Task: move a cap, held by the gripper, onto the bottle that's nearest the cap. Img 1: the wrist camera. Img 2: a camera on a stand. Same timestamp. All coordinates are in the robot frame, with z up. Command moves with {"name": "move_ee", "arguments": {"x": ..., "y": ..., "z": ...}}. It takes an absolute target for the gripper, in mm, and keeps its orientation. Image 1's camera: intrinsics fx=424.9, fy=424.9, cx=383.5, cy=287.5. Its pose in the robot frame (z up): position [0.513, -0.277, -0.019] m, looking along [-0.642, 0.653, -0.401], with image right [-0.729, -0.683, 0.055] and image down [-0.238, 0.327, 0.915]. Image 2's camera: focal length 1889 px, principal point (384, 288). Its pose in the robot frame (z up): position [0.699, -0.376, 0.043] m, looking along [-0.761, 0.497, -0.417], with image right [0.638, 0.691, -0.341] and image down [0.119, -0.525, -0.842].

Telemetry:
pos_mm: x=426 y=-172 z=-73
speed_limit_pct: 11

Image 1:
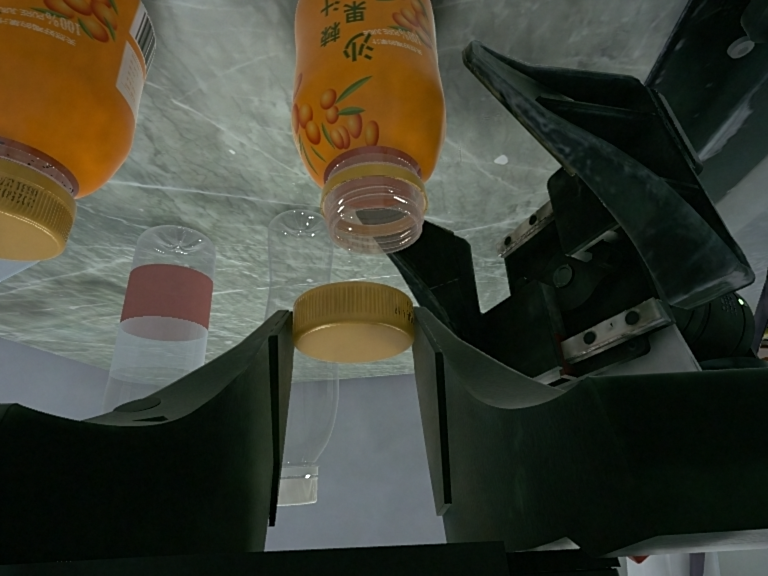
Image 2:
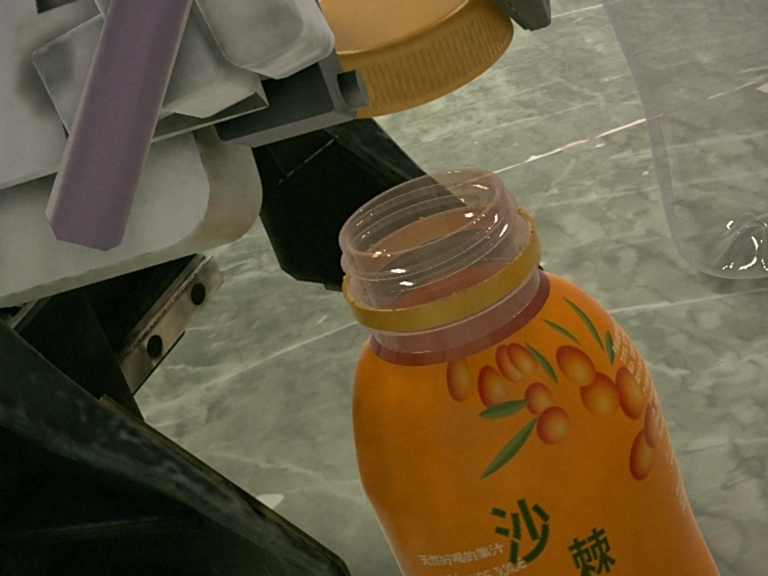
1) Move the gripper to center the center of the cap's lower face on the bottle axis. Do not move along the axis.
{"name": "move_ee", "arguments": {"x": 420, "y": -178, "z": -73}}
